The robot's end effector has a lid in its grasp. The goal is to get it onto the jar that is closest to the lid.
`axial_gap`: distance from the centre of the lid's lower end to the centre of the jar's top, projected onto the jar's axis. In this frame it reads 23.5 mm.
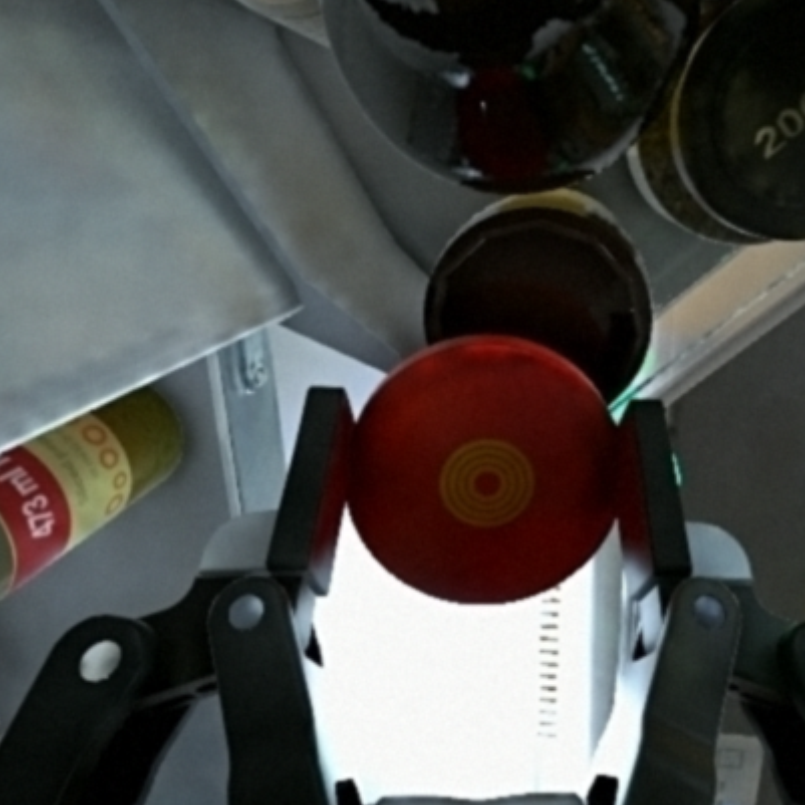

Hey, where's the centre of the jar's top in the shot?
(533, 331)
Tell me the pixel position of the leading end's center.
(486, 463)
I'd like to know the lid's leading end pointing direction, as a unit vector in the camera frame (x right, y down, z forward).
[-0.08, -0.21, 0.97]
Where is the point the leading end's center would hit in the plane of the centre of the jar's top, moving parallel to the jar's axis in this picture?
(500, 424)
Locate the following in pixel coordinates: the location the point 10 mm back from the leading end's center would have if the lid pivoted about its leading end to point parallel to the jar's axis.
(479, 484)
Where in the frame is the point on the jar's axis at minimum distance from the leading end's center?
(524, 356)
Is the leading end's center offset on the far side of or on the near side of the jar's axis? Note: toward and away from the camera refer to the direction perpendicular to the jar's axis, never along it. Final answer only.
Far side
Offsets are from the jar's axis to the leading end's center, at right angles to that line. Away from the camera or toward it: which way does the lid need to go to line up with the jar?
toward
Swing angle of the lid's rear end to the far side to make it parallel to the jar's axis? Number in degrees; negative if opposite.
6.8
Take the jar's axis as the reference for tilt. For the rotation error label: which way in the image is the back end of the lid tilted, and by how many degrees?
Right, 8.1°
